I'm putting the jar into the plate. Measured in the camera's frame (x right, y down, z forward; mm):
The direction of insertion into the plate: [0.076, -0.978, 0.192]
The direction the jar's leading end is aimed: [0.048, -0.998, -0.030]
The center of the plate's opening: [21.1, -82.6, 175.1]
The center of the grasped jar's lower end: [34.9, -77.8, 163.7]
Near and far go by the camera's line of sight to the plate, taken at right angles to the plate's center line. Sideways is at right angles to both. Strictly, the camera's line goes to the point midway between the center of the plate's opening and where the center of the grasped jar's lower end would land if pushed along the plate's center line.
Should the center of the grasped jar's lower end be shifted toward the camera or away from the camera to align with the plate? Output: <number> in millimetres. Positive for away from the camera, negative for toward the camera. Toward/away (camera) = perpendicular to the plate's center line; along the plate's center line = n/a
+8.3
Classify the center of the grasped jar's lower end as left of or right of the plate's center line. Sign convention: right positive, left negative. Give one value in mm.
+15.5
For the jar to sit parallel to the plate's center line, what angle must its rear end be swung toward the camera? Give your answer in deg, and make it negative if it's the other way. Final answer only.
+13
